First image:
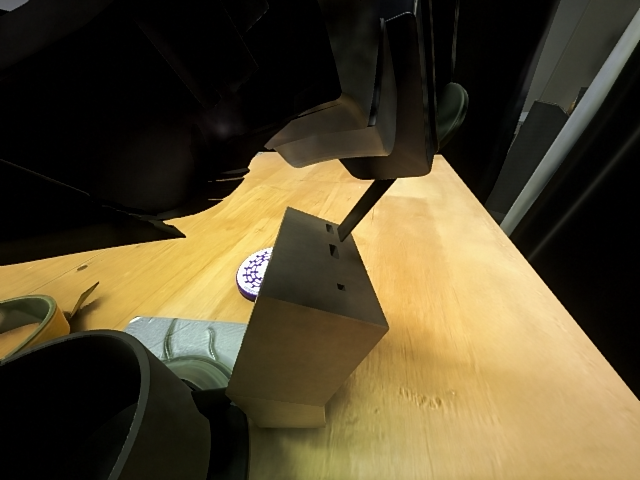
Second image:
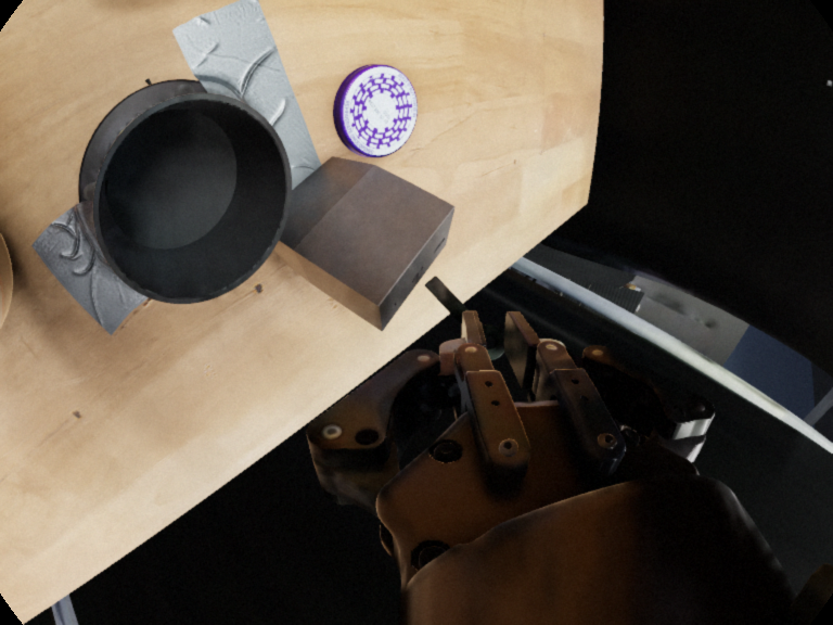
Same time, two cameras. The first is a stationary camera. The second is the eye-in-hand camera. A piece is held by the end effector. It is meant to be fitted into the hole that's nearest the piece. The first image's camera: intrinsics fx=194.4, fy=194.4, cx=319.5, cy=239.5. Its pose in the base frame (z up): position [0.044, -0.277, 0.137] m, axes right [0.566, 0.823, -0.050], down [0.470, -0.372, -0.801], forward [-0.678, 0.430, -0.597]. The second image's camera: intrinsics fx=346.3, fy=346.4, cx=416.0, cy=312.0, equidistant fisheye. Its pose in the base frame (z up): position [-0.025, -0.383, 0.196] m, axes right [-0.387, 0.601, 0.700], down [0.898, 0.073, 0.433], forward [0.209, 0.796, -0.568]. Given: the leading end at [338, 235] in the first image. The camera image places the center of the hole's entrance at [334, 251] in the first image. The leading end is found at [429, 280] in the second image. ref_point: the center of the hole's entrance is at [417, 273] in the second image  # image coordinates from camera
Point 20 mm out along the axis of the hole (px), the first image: [355, 208]
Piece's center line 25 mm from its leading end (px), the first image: [379, 185]
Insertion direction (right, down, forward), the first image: [-0.37, 0.82, 0.44]
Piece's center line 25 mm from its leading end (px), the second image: [463, 314]
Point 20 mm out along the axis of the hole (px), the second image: [450, 293]
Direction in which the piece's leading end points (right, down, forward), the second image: [-0.68, -0.72, 0.11]
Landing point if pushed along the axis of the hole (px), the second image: [418, 272]
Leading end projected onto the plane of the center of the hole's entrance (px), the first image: [331, 250]

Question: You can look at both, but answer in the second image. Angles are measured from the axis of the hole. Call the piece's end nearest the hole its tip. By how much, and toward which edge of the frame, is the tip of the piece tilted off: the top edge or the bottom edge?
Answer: 14.2° toward the top edge

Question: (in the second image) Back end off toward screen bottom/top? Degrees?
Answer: Toward screen bottom, 14.2°

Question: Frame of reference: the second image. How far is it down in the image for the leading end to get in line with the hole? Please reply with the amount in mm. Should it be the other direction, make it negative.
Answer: 0.5

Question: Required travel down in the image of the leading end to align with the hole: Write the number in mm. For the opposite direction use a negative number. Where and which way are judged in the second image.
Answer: 0.5

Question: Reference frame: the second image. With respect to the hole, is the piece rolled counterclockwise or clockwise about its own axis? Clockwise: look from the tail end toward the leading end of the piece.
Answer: Counterclockwise

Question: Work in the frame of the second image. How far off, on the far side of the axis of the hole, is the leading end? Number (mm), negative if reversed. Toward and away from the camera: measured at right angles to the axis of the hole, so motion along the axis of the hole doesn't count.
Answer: -1.1

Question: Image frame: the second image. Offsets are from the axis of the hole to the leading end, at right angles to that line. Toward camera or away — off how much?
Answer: 1.1 mm toward the camera.
